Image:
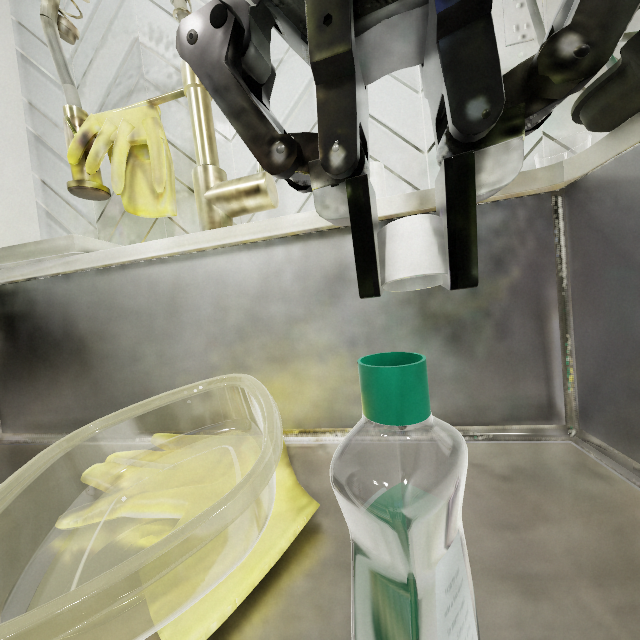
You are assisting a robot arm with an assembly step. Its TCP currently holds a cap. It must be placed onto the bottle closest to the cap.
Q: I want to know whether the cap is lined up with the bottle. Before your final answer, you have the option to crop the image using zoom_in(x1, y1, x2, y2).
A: zoom_in(290, 160, 530, 400)
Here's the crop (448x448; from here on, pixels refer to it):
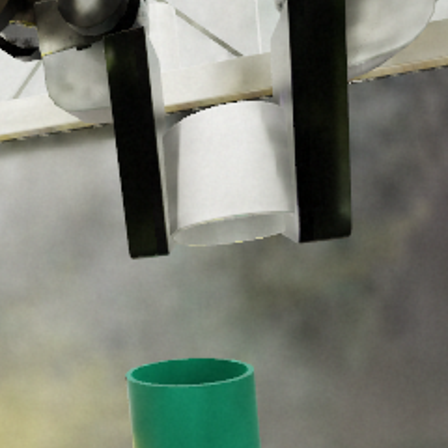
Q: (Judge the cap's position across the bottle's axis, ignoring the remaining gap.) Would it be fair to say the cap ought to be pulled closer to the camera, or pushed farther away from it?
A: pulled
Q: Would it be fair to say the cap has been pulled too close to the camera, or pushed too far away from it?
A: pushed
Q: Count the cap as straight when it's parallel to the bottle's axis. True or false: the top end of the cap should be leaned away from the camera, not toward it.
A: False
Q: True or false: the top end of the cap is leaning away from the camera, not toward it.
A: True
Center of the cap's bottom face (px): (233, 231)
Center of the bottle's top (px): (187, 370)
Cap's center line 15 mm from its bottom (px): (224, 151)
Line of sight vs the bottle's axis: 77°
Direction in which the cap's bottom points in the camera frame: [0.07, 0.99, -0.11]
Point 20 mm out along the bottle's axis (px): (175, 248)
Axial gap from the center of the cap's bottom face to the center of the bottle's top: 22 mm
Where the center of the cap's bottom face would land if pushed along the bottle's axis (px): (244, 353)
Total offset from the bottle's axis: 15 mm
